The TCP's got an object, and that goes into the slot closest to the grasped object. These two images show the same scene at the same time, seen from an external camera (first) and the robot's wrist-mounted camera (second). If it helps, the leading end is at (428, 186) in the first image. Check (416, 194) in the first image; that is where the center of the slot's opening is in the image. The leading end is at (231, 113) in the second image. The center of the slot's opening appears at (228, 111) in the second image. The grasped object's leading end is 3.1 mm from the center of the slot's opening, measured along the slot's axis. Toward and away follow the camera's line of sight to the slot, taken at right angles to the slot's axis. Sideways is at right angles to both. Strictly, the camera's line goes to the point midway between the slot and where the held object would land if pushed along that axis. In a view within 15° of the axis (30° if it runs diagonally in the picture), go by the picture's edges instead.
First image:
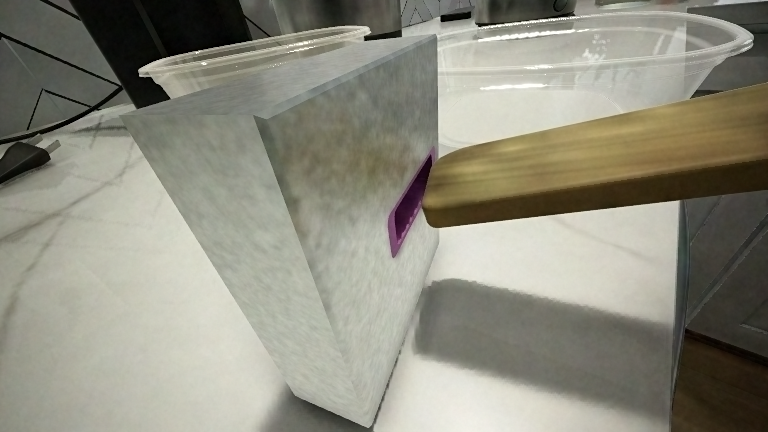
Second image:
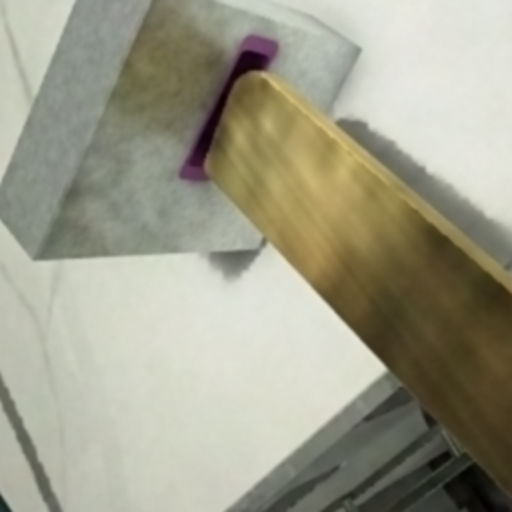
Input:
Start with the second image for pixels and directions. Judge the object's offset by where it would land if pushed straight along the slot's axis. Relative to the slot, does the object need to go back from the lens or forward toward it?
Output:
Back from the lens, 2.4 mm.

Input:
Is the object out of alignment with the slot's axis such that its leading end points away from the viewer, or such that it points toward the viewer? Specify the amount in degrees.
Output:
15° away

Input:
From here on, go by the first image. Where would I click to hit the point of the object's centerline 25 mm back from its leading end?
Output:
(537, 168)

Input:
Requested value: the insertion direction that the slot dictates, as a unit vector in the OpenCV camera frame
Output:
[-0.92, -0.13, 0.37]

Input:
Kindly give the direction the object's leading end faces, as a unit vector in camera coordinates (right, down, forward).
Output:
[-0.87, 0.10, 0.48]

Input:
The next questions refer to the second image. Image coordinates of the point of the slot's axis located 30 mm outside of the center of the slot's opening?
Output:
(309, 178)

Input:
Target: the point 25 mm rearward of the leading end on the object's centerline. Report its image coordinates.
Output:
(279, 162)

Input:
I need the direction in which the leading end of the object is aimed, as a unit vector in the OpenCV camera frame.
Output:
[-0.55, -0.47, 0.69]

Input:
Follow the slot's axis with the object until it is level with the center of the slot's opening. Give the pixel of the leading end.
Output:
(223, 107)

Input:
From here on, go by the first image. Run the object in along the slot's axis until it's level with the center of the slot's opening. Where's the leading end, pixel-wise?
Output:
(417, 185)

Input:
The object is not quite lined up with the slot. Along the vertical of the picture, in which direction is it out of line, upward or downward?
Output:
Upward
